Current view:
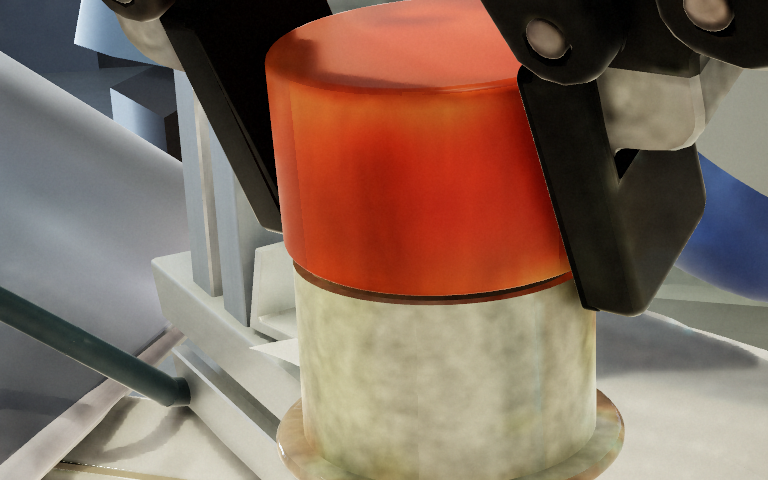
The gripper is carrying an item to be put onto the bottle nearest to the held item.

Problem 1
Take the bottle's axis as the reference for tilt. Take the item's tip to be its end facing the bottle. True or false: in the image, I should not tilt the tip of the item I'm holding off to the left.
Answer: False
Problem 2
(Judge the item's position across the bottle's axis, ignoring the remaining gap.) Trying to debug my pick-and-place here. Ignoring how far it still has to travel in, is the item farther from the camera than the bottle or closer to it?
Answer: Farther
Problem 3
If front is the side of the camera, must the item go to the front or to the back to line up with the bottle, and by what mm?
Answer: To the front, 3.3 mm.
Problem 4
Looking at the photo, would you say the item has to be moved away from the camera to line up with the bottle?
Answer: No
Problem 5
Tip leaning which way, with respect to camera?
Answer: Away from the camera.
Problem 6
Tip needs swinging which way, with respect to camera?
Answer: Toward the camera.
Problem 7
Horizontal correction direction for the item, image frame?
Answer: left
